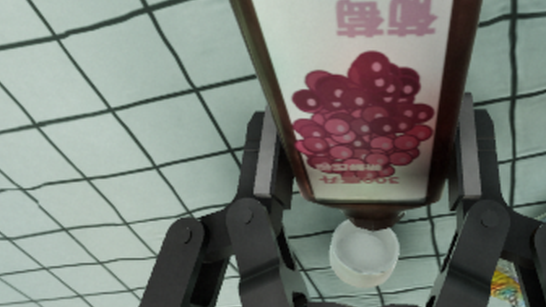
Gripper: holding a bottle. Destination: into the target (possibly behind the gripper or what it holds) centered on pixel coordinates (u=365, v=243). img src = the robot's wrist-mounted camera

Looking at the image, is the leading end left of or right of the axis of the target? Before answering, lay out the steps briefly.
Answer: Leading end at [374, 200], target at [365, 243]
Gap along the axis ≈ 39.0 mm
Pushed straight in, it lands at [361, 248]
Its miss has a component of 3.0 px left
Scale that way ≈ 1.86 px/mm
Offset = 3.0 / 1.86 = 1.6 mm
Answer: left
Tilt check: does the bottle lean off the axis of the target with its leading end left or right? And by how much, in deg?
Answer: right, 9 deg
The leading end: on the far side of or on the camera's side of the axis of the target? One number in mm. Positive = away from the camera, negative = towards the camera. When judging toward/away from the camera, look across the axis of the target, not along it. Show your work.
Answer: Leading end at [374, 200], target at [365, 243]
Gap along the axis ≈ 39.0 mm
Pushed straight in, it lands at [361, 248]
Its miss has a component of 6.0 px towards the camera
Scale that way ≈ 1.54 px/mm
Offset = 6.0 / 1.54 = 3.9 mm
Answer: -3.9
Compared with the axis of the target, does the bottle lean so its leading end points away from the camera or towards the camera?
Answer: away
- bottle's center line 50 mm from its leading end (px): [369, 135]
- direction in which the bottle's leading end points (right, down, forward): [0.06, 0.60, 0.80]
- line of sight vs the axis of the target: 37 deg
